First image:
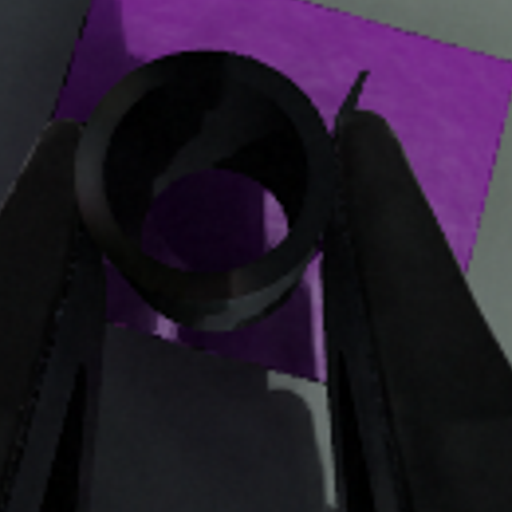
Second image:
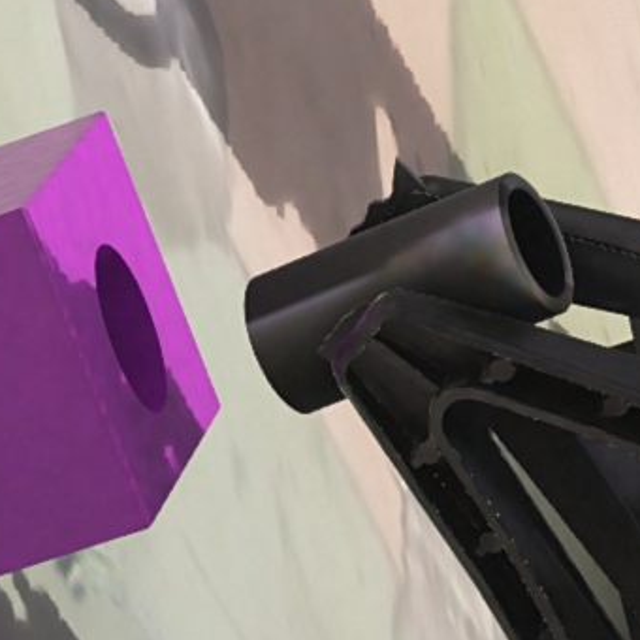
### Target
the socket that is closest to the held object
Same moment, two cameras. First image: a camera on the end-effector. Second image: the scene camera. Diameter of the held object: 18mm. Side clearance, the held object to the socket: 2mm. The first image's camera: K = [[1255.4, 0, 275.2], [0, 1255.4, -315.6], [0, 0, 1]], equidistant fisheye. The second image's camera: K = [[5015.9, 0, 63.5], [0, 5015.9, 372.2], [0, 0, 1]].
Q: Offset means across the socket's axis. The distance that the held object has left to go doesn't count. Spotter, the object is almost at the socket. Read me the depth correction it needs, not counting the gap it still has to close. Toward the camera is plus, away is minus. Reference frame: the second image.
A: -1.7 mm
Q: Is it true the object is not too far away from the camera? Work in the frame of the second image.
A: Yes
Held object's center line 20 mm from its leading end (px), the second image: [423, 288]
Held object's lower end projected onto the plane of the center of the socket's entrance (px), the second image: [147, 389]
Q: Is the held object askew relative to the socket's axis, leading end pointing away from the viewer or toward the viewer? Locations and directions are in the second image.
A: Away
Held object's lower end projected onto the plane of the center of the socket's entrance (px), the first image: [200, 240]
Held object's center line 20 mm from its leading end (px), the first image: [210, 207]
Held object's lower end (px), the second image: [280, 345]
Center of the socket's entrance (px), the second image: [131, 328]
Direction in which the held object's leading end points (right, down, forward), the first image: [-0.03, 0.54, 0.84]
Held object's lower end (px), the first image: [215, 240]
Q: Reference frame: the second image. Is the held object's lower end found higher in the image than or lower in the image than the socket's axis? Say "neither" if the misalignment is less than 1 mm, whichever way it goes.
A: Lower
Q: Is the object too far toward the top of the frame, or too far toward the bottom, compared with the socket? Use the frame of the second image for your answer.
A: Too far toward the bottom
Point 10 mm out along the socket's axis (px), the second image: [206, 303]
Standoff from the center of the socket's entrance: 17.7 mm
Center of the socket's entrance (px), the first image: [248, 187]
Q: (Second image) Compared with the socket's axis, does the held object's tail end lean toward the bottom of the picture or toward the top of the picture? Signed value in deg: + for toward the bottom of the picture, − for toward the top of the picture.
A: -3
